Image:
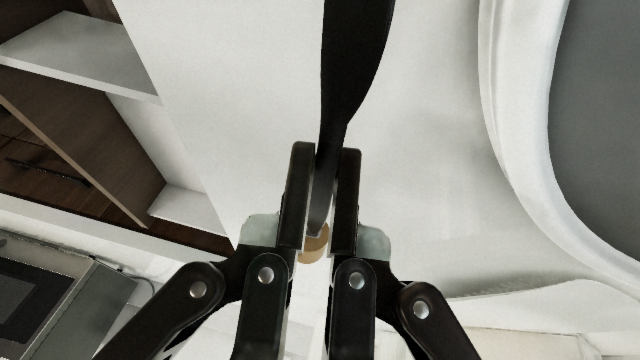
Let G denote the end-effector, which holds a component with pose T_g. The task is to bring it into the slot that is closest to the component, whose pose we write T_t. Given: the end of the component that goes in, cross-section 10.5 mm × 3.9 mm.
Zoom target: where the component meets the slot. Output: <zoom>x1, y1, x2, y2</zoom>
<zoom>260, 180, 360, 280</zoom>
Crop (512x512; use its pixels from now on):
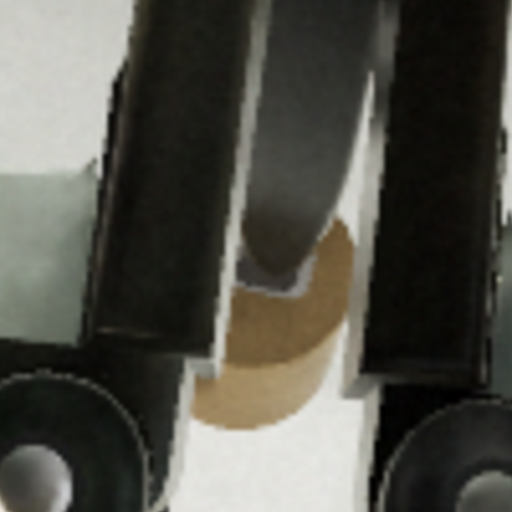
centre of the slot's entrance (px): [251, 263]
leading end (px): [274, 264]
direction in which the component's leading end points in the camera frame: [-0.08, 0.55, 0.83]
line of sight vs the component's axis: 22.4 degrees
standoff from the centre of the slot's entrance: 2 mm
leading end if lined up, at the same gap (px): [252, 258]
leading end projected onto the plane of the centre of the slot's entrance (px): [273, 269]

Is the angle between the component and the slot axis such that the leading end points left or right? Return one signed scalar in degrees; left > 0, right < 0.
-1.0

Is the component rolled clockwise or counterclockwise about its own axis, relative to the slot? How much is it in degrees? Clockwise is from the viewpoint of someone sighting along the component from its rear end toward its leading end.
clockwise, 0.9 degrees

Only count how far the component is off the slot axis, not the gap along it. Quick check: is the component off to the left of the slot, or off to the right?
It's off to the right.

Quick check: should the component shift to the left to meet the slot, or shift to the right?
It should shift to the left.
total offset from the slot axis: 3 mm
